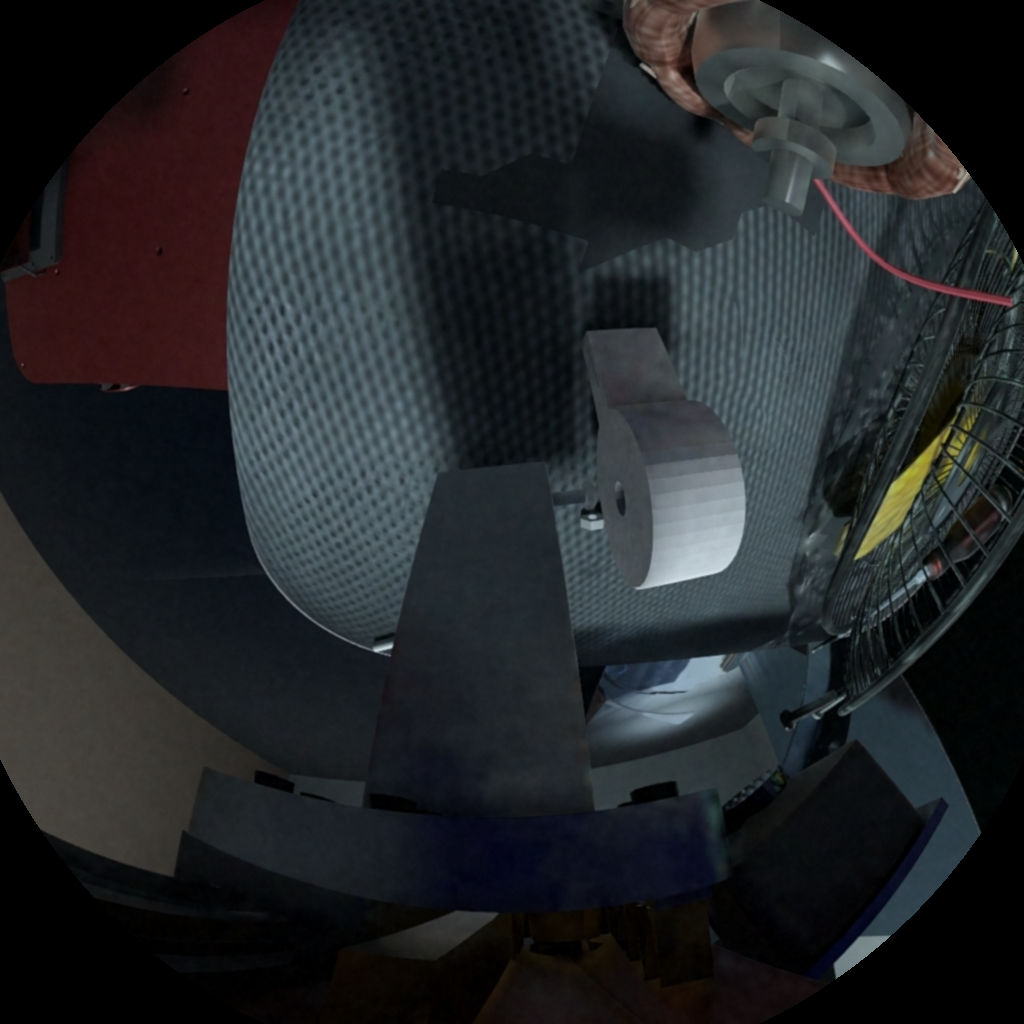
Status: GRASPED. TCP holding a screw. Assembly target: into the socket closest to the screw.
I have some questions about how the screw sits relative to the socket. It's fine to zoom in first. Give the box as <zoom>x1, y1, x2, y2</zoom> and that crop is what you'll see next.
<zoom>550, 470, 670, 590</zoom>
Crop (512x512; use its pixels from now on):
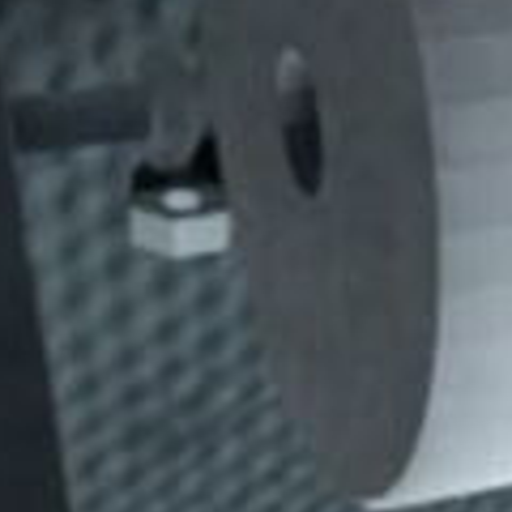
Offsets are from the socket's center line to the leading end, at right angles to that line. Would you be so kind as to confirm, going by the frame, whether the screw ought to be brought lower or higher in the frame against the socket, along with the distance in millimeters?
Lower, 1.8 mm
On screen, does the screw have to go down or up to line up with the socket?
Down
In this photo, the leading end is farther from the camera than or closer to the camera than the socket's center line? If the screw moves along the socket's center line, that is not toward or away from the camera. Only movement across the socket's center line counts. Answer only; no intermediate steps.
farther
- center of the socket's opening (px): [299, 123]
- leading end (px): [196, 103]
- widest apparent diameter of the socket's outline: 151 px
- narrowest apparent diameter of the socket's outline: 41 px
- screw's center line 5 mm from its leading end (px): [105, 114]
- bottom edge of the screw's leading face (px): [204, 165]
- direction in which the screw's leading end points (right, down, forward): [0.99, -0.12, -0.01]
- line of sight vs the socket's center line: 74°
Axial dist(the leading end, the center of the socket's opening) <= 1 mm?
no
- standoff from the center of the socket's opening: 4.7 mm
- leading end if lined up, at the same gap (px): [213, 136]
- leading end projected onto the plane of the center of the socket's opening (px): [280, 91]
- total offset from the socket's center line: 3.4 mm
